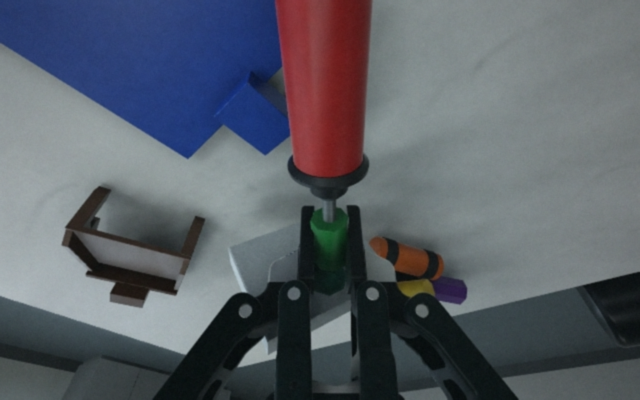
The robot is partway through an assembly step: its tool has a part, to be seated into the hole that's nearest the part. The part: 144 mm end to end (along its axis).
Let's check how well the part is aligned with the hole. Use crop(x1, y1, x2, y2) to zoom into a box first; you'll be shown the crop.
crop(240, 150, 410, 320)
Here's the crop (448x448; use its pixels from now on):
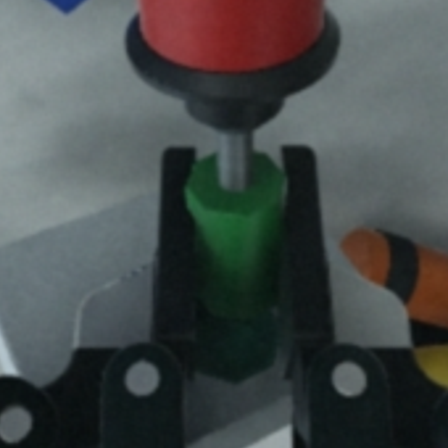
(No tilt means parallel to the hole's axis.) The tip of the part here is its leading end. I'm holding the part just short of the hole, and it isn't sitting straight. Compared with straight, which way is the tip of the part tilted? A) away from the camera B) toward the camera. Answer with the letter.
B
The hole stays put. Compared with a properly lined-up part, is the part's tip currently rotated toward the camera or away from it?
The tip is rotated 3° toward the camera.
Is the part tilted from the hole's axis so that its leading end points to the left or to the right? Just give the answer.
right
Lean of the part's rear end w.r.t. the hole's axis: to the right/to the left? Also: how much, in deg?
left, 10°
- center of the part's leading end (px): (239,285)
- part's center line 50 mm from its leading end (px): (233,73)
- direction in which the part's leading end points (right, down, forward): [0.04, 0.76, 0.64]
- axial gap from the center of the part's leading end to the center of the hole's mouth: 16.4 mm
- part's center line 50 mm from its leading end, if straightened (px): (289,96)
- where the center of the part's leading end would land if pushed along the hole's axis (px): (227,328)
